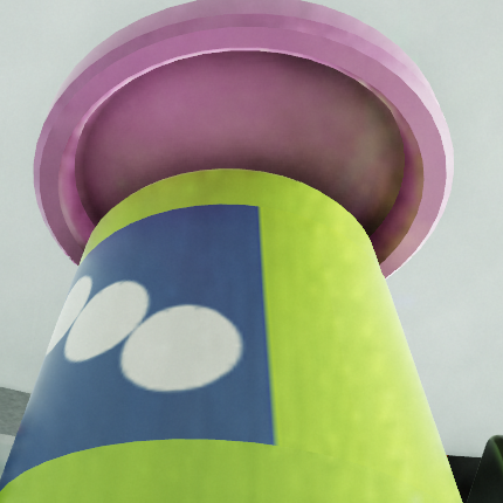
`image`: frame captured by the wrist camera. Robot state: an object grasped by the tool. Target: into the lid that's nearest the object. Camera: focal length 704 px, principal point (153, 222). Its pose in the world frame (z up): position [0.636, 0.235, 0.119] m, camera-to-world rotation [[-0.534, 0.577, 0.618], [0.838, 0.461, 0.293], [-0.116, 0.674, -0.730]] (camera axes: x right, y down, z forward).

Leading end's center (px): (225, 271)
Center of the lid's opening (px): (233, 202)
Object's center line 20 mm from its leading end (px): (217, 403)
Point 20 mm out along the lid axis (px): (227, 331)
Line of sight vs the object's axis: 47°
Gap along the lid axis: 1.7 mm
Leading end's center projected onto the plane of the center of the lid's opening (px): (225, 262)
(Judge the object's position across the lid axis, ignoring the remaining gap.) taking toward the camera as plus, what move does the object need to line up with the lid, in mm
+10.5 mm
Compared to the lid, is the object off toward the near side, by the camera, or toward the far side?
Toward the far side, 10.5 mm.
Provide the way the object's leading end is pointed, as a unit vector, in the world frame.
[0.00, 0.00, -1.00]
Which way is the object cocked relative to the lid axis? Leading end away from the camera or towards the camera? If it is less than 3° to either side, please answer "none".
none
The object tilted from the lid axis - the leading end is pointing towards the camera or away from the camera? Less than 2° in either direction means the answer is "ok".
ok
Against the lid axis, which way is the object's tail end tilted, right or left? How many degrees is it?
0°
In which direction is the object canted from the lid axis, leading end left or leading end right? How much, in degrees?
0°
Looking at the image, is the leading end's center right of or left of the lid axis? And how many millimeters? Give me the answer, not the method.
0.6 mm left
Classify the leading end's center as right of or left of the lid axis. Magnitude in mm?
0.6 mm left
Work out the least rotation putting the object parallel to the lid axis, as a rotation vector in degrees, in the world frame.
[0, 0, 0]
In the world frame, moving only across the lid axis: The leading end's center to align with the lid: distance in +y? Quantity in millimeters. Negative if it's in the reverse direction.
-5.5
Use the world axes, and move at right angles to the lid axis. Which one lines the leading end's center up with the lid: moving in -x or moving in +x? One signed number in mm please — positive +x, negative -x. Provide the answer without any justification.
-8.9
